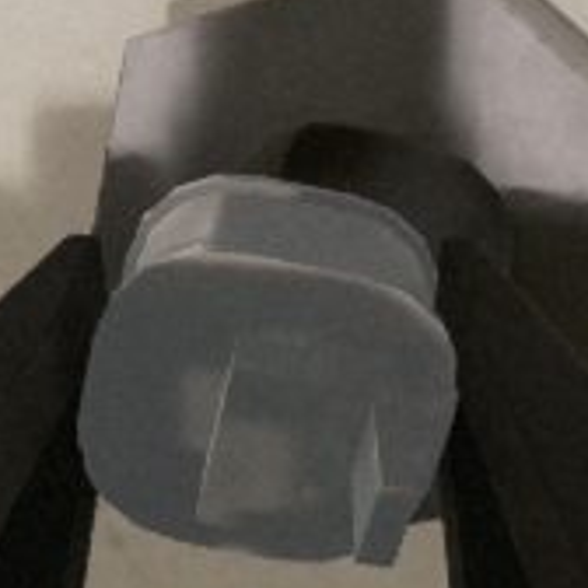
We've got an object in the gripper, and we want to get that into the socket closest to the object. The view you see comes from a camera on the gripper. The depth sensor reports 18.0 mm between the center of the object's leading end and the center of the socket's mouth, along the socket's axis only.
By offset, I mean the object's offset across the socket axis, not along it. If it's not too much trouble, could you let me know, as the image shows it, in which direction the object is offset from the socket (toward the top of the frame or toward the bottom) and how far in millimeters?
Toward the bottom of the frame, 0.8 mm
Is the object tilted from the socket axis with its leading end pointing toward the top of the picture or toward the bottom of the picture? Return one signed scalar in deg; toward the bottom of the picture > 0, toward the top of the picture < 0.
-7.7
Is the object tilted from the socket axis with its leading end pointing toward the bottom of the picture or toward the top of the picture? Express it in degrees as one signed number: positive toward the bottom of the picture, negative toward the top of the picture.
-7.7
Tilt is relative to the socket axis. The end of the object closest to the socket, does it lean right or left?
It leans left.
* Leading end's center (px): [273, 321]
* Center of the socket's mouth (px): [360, 269]
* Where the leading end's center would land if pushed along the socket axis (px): [321, 273]
